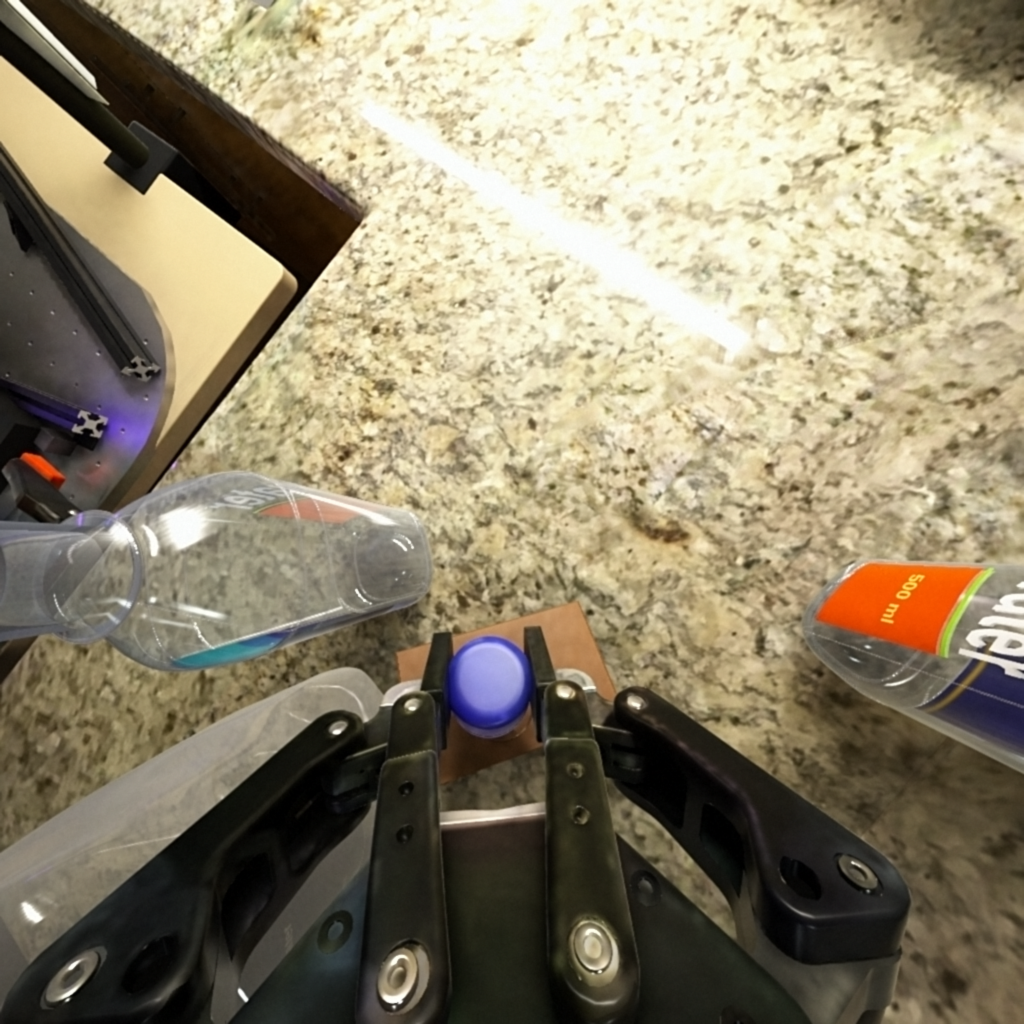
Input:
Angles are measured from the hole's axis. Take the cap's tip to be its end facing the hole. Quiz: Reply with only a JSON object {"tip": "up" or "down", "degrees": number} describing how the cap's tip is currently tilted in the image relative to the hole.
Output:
{"tip": "down", "degrees": 4}

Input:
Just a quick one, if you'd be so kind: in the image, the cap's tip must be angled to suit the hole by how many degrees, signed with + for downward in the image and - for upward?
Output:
-4°

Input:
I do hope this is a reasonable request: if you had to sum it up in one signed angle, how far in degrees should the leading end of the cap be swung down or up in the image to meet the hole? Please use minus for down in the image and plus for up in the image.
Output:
+4°

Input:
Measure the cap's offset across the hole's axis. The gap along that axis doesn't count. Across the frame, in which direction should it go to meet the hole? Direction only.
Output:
right

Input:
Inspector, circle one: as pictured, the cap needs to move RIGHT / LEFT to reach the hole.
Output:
Right

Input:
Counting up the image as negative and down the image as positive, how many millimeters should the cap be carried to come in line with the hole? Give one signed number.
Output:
-0.7 mm

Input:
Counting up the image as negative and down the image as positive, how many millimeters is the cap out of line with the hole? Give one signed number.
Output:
+0.7 mm

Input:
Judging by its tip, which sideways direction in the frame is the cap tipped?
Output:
Right

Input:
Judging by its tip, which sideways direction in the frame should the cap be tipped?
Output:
Left
